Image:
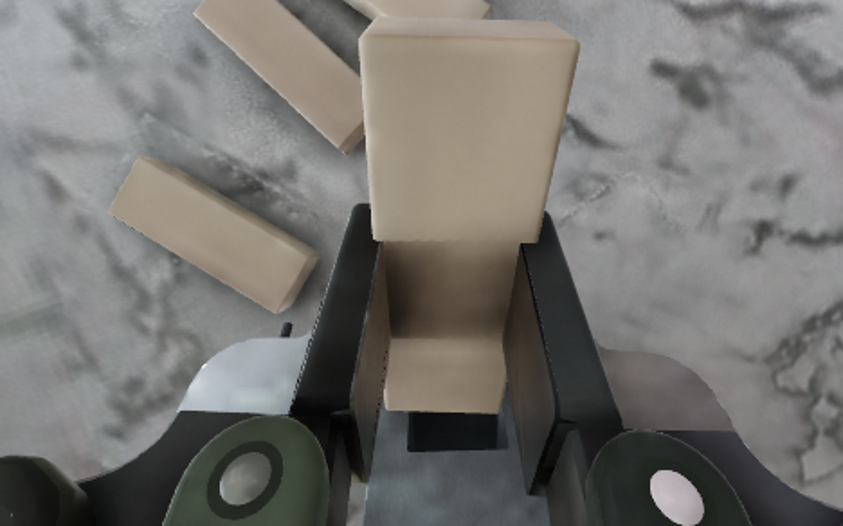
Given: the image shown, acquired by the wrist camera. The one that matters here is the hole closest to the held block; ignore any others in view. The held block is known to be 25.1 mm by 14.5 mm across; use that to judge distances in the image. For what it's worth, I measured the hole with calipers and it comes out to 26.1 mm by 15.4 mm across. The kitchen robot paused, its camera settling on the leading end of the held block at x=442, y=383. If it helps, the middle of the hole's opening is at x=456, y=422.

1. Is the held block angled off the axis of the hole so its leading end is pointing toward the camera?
No
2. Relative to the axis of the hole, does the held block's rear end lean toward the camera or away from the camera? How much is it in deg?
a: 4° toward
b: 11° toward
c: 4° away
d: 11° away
a
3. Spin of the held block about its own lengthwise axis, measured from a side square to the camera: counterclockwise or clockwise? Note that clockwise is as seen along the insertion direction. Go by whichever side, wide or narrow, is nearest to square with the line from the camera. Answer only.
Counterclockwise
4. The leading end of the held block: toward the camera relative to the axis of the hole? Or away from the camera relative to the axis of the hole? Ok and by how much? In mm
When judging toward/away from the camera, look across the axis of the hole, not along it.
5.1 mm toward
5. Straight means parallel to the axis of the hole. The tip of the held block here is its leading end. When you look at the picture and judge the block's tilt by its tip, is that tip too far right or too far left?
The tip is too far left.
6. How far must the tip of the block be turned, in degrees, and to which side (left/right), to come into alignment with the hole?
4 degrees, right
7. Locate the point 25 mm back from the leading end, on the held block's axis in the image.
x=447, y=308
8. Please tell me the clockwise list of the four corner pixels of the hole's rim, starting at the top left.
x=409, y=398, x=499, y=395, x=509, y=449, x=407, y=452
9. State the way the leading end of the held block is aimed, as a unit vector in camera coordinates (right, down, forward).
[-0.02, 0.82, 0.57]
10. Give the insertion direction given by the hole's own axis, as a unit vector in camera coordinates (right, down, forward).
[0.05, 0.86, 0.51]
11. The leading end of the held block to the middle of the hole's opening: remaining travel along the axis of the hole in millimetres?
23.1 mm
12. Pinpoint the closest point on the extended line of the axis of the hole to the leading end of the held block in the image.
x=455, y=365
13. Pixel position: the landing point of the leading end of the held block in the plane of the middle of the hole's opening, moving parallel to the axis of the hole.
x=445, y=441
